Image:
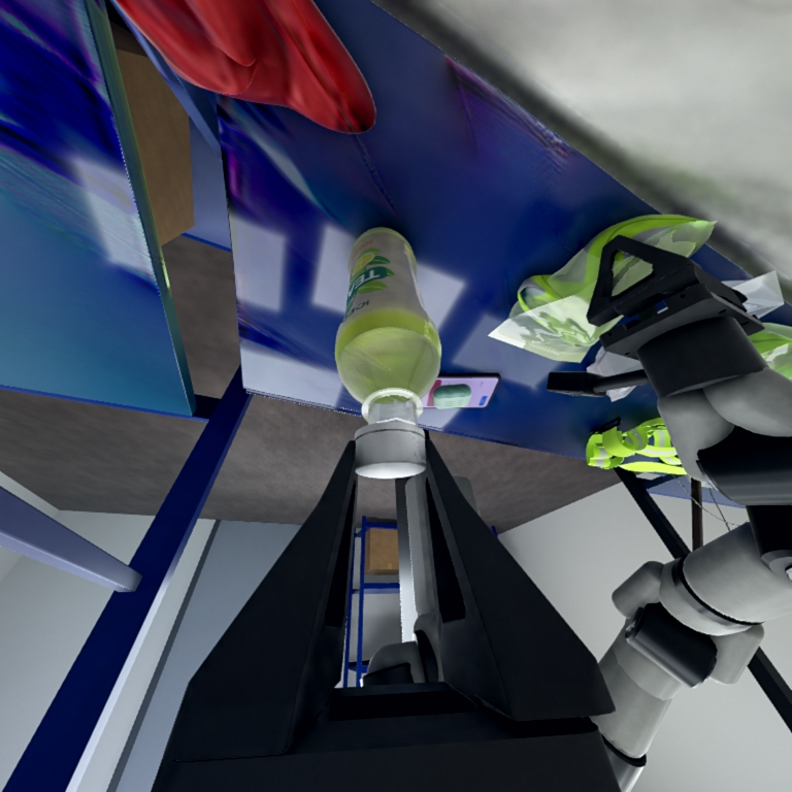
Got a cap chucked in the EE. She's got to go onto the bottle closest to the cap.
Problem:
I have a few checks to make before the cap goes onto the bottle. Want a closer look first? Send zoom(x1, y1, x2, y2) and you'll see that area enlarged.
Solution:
zoom(330, 370, 450, 490)
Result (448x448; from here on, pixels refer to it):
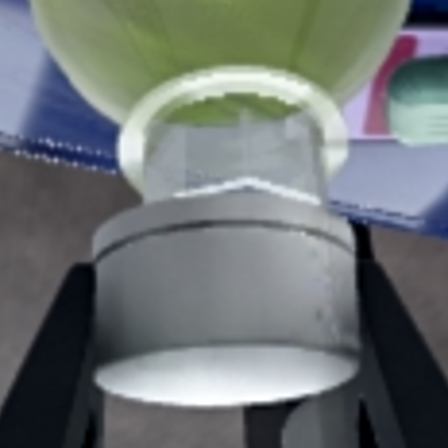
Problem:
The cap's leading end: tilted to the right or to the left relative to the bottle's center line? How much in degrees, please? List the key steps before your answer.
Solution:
Leading end at (223, 243)
10 mm back along its center line: (226, 326)
If it were straight, that would be at (226, 318)
The difference has a component of 0.8 px to the left
At about 8.8 px/mm, that's 0.8 / 8.8 = 0.1 mm
Its rear end leans asin(0.1 / 10) = 1° that way, so its leading end points to the right
Answer: 1 degree right
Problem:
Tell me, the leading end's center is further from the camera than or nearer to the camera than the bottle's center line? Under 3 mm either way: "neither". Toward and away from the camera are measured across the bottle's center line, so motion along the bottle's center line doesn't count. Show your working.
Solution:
Leading end at (223, 243), bottle at (238, 236)
Gap along the axis ≈ 5.6 mm
Pushed straight on, it lands at (222, 205)
Its miss has a component of 31.7 px nearer to the camera
Scale that way ≈ 4.59 px/mm
Offset = 31.7 / 4.59 = 6.9 mm
Answer: Nearer
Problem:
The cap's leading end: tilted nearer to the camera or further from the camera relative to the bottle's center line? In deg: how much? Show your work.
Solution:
If it were straight, the cap would be seen about 56° from end-on
It's seen about 70° from end-on
Its rear end leans 70 - 56 = 14° further from the camera, so its leading end points nearer to the camera
Answer: 14 degrees nearer
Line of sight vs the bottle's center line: 56 degrees
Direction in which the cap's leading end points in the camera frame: [-0.04, -0.88, 0.48]
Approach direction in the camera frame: [-0.05, -0.74, 0.68]
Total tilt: 14 degrees
